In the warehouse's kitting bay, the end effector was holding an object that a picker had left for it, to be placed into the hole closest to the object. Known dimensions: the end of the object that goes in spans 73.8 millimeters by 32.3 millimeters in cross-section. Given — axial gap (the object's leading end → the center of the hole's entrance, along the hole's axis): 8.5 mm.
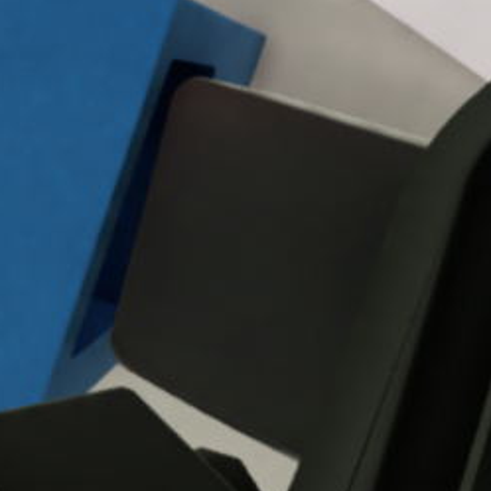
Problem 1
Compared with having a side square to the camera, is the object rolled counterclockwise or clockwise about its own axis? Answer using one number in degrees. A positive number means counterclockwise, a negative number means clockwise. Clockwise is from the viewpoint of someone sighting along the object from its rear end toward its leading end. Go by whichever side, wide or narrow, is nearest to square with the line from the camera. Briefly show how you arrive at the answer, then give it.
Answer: Across its leading end, its midline runs from [148, 332] to [212, 89]
Square to the camera, that would run from [122, 336] to [232, 98]
So it's rolled about 18° counterclockwise
So: 18
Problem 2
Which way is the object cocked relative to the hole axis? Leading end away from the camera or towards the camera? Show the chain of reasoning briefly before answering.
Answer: If it were straight, the object would be seen about 75° from end-on
It's seen about 56° from end-on
Its rear end leans 75 - 56 = 19° towards the camera, so its leading end points away from the camera
So: away
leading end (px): [179, 212]
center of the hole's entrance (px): [149, 201]
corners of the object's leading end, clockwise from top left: [172, 81], [244, 95], [184, 318], [104, 348]
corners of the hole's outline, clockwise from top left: [171, 58], [217, 66], [132, 311], [68, 361]
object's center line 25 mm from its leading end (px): [258, 245]
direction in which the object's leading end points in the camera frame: [-0.89, -0.29, 0.34]
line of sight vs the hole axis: 73°
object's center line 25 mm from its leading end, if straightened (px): [268, 246]
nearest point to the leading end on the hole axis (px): [179, 213]
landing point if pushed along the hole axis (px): [149, 201]
